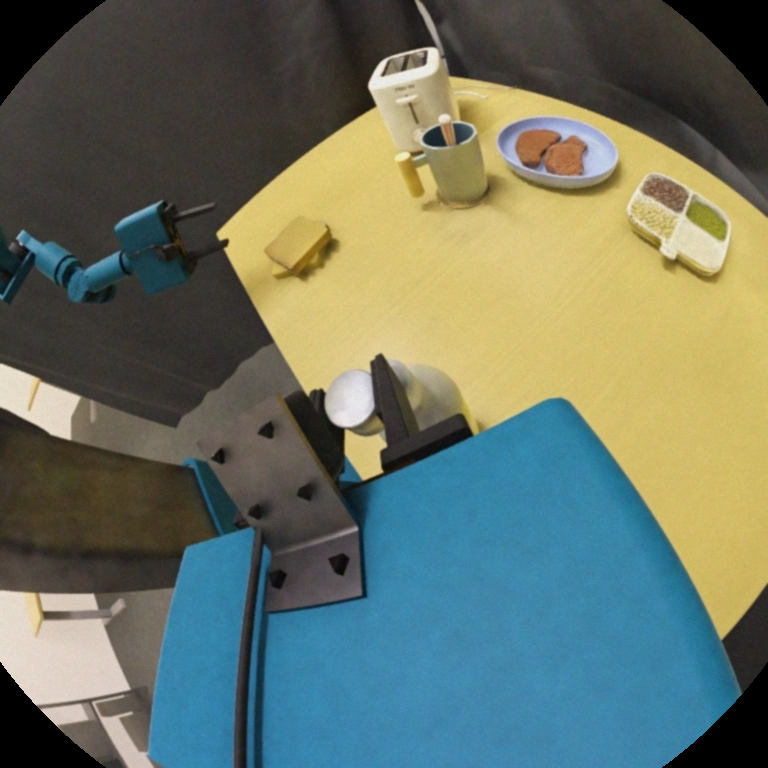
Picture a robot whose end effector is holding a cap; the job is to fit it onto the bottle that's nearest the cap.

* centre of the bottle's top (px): [386, 382]
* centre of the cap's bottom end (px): [369, 409]
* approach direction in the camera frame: [0.36, 0.31, 0.88]
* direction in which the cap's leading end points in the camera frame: [0.37, 0.33, 0.87]
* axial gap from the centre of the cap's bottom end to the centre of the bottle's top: 3.6 mm
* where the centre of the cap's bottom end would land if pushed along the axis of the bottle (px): [372, 411]
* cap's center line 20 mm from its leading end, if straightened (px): [352, 399]
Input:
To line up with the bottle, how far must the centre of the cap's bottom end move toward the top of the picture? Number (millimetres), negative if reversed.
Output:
15.3
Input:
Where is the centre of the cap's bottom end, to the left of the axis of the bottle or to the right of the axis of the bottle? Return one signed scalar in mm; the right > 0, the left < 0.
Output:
-8.1
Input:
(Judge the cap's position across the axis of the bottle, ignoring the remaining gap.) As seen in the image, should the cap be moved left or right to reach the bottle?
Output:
Right
